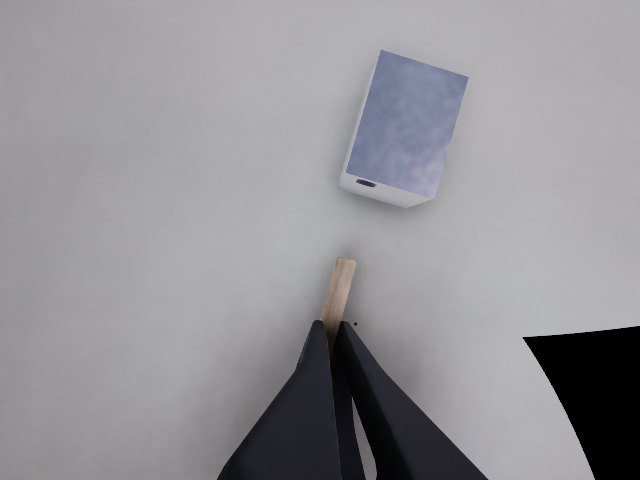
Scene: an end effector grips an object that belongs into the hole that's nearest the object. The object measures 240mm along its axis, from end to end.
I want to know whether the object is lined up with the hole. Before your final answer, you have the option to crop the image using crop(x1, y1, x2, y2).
crop(240, 140, 440, 340)
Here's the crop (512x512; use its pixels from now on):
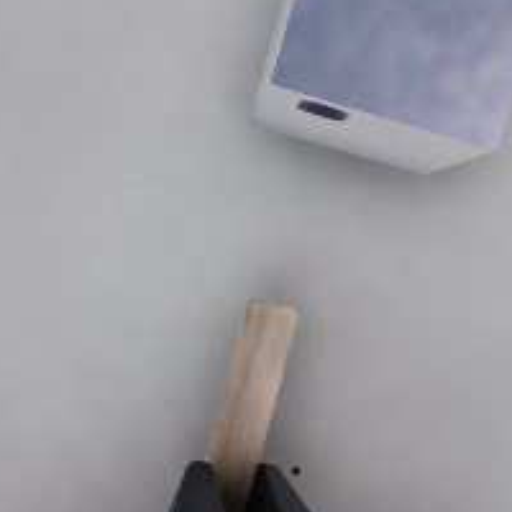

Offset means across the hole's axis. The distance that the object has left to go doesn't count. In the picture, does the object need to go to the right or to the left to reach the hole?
It needs to go to the left.

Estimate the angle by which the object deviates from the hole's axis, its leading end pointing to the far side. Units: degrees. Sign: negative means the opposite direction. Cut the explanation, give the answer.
0

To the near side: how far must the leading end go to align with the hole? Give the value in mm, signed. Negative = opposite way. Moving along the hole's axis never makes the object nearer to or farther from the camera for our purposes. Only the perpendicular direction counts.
-2.3

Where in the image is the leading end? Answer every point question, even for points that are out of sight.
[274, 304]

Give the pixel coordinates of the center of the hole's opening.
[323, 111]

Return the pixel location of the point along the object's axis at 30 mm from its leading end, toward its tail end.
[222, 494]

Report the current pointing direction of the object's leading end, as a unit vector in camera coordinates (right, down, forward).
[0.26, -0.96, 0.03]

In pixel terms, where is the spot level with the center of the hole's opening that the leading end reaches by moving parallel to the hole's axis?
[329, 109]

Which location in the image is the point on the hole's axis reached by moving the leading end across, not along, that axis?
[268, 302]
